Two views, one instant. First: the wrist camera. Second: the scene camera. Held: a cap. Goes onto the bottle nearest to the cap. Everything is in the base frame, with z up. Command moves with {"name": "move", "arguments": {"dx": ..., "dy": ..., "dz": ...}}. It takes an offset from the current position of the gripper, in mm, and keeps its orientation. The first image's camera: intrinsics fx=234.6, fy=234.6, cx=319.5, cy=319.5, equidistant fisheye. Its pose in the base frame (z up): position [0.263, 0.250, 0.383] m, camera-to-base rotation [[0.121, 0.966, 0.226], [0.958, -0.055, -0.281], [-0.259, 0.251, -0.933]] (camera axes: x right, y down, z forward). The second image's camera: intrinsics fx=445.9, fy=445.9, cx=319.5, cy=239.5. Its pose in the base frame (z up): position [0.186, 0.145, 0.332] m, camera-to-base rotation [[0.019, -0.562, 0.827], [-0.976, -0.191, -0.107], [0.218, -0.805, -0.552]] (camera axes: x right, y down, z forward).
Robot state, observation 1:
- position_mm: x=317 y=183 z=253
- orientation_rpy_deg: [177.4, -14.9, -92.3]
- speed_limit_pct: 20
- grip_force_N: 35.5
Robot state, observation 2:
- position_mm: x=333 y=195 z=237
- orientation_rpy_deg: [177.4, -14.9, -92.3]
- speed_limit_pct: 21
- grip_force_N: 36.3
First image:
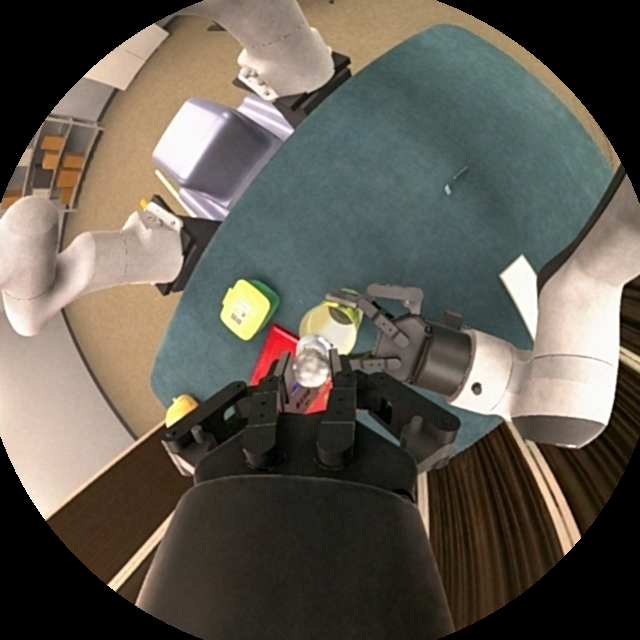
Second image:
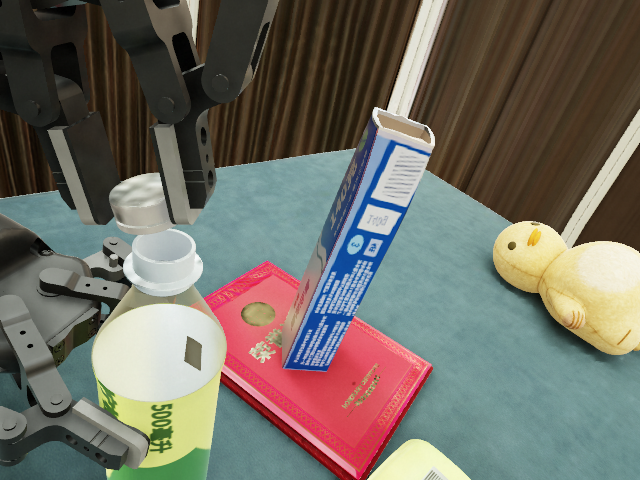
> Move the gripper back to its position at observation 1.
{"name": "move", "arguments": {"dx": -16, "dy": -12, "dz": 16}}
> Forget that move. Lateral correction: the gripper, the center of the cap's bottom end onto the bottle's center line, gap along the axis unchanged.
{"name": "move", "arguments": {"dx": -1, "dy": -5, "dz": 0}}
